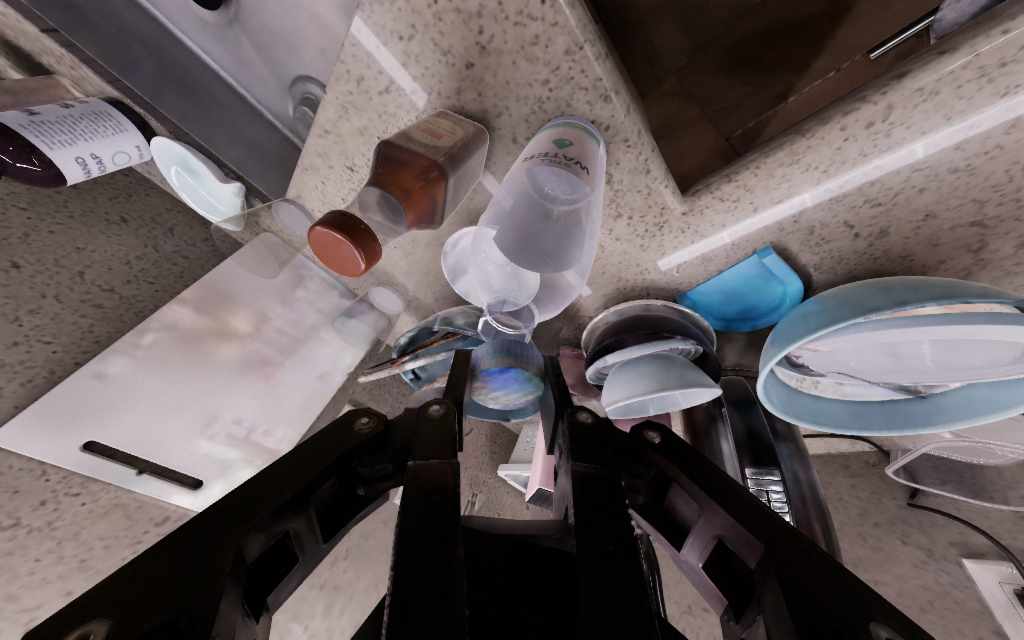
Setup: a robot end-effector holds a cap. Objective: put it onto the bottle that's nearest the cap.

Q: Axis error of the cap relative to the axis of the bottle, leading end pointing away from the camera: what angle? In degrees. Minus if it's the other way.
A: 5

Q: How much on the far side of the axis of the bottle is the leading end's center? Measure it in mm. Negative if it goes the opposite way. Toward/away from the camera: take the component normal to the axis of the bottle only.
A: -2.9
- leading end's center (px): (506,363)
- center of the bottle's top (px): (503,334)
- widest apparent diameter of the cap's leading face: 75 px
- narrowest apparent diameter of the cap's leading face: 46 px
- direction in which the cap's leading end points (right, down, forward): [0.01, -0.69, 0.72]
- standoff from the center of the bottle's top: 17.4 mm
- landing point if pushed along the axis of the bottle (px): (515,334)
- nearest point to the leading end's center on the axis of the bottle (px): (493,362)
